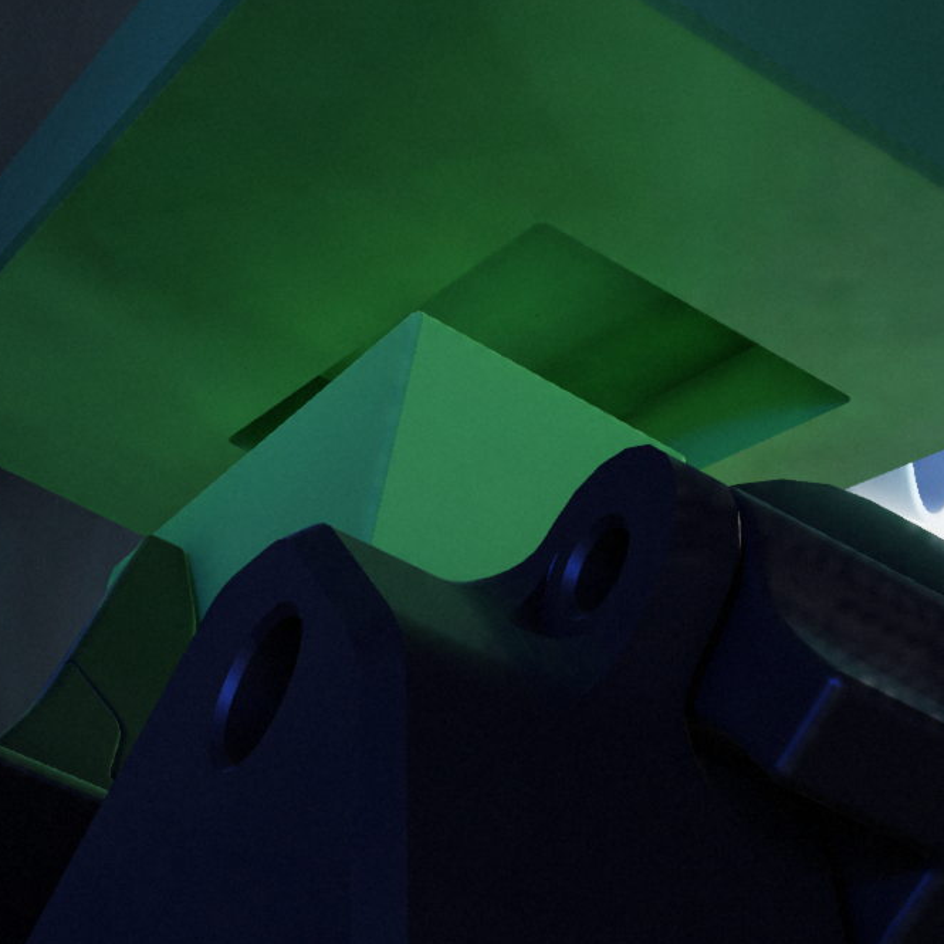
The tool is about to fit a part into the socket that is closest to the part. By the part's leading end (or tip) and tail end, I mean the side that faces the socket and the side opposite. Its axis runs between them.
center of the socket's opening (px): (505, 422)
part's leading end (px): (374, 515)
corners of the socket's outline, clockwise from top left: (225, 440), (541, 219), (854, 399), (480, 569)
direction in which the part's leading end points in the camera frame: [0.21, -0.81, 0.55]
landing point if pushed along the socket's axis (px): (418, 376)
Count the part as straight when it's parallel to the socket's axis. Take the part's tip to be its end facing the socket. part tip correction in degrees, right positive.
4
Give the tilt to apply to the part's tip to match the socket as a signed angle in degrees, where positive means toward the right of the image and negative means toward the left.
+4°
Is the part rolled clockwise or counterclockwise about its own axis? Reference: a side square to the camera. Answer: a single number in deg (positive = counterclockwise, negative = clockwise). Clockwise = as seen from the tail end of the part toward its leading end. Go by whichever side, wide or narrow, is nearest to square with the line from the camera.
-25
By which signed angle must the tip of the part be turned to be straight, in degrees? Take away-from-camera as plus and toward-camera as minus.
-8°
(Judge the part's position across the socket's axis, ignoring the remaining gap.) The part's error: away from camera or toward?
Toward the camera.
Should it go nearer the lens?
No
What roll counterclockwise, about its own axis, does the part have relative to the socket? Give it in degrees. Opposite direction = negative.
-1
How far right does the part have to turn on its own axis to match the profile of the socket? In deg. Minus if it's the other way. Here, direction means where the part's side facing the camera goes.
-1
